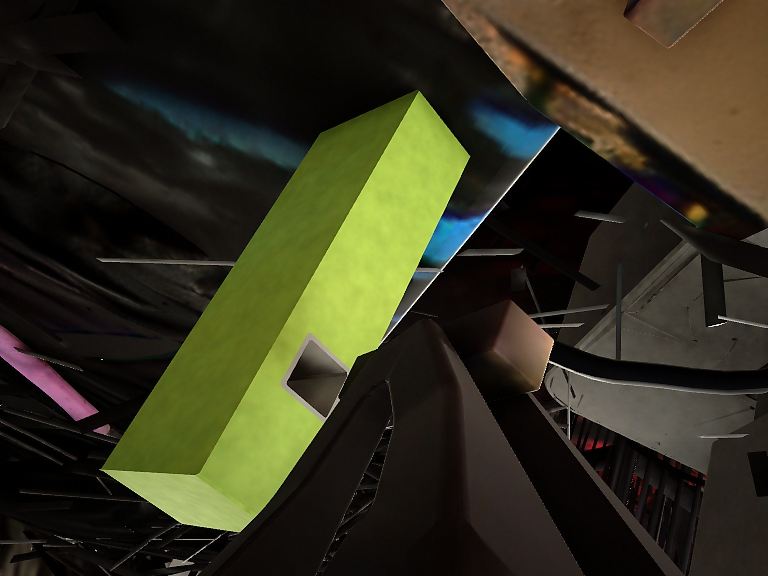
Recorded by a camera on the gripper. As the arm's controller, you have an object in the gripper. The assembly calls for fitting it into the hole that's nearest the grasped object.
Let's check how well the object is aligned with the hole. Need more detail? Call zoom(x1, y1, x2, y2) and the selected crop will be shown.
zoom(210, 166, 620, 576)
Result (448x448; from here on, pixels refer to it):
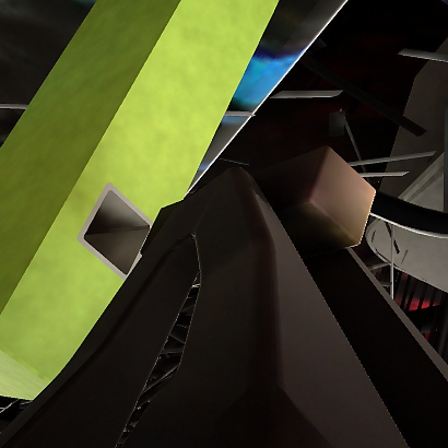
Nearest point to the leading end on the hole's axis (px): (169, 227)
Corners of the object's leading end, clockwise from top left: (160, 206), (204, 242), (183, 289), (137, 253)
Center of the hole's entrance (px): (118, 232)
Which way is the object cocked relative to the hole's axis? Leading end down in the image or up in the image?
Down
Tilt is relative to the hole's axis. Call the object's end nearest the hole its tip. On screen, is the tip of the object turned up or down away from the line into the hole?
down
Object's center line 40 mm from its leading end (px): (343, 194)
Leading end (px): (171, 247)
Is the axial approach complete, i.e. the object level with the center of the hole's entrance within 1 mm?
No
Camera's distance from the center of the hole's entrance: 15.7 cm
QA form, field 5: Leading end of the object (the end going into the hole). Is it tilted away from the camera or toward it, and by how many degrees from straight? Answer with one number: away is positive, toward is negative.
5°
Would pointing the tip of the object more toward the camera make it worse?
No
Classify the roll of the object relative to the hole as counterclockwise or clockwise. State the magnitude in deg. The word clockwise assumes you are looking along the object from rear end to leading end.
Clockwise, 1 deg
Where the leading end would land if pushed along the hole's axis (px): (120, 251)
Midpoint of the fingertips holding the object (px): (248, 210)
